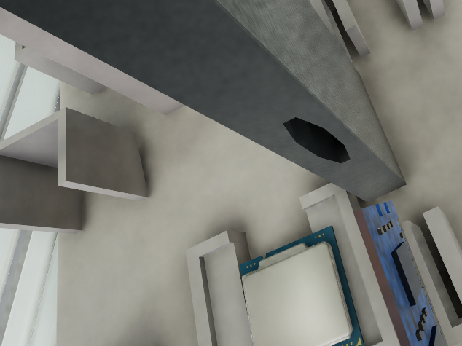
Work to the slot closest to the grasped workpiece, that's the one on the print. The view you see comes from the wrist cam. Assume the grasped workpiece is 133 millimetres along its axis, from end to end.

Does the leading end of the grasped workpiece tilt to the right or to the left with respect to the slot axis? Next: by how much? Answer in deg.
0°

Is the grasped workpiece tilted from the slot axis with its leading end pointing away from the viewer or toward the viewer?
Toward

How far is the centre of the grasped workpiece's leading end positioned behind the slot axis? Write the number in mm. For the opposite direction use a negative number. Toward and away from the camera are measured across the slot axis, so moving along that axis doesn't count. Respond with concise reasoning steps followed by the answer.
Leading end at (376, 204), slot at (322, 144)
Gap along the axis ≈ 19.9 mm
Pushed straight in, it lands at (341, 113)
Its miss has a component of 22.0 px toward the viewer
Scale that way ≈ 1.92 px/mm
Offset = 22.0 / 1.92 = 11.5 mm
Answer: -11.5

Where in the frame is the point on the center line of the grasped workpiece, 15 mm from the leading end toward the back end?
(407, 289)

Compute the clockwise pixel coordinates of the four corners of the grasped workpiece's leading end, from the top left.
(353, 211), (361, 208), (391, 200), (386, 202)

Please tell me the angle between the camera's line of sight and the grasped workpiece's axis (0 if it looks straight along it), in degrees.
89
